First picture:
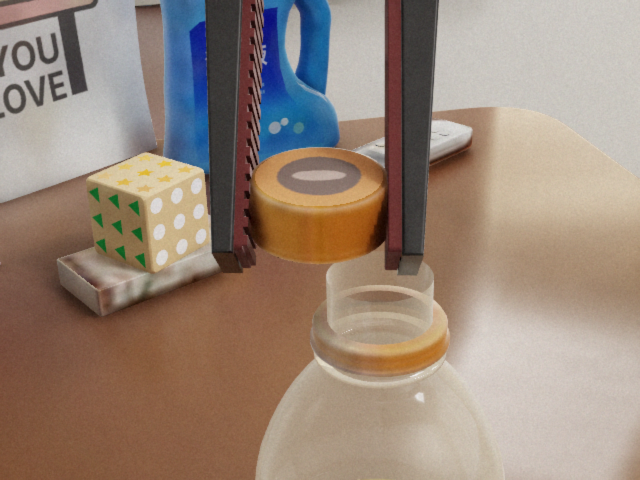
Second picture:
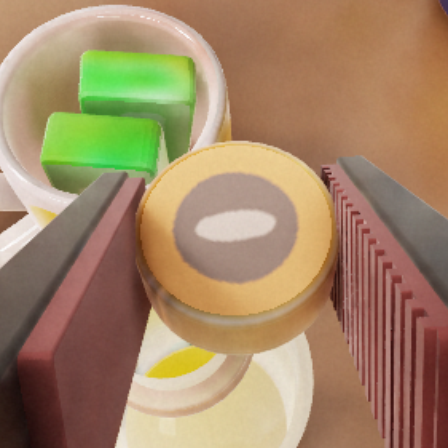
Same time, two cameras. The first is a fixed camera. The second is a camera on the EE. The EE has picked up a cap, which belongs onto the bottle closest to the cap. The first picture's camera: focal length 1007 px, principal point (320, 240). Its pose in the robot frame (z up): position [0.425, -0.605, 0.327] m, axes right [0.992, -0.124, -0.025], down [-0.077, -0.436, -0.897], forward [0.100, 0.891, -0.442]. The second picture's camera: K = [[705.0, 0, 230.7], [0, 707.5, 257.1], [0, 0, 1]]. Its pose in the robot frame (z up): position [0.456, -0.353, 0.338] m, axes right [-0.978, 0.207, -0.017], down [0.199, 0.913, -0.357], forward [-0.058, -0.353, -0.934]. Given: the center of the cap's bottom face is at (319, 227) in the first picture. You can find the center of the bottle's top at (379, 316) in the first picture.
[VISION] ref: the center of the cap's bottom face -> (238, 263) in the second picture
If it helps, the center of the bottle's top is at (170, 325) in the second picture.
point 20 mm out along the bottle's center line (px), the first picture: (380, 243)
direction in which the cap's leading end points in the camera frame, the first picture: [0.01, 0.86, 0.51]
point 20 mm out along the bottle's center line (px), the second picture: (158, 295)
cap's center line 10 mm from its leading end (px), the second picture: (236, 236)
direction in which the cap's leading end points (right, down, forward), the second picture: [0.04, 0.43, 0.90]
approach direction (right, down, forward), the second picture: [0.02, 0.36, 0.93]
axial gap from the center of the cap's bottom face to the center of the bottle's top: 26 mm
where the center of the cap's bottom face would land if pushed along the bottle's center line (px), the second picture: (239, 307)
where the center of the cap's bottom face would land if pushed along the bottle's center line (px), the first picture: (322, 322)
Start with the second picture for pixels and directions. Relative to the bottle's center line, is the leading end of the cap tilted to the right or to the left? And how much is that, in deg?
right, 1°
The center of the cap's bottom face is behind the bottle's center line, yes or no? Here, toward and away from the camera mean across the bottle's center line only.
yes
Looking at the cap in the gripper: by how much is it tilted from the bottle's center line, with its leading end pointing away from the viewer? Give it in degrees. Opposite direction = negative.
-5
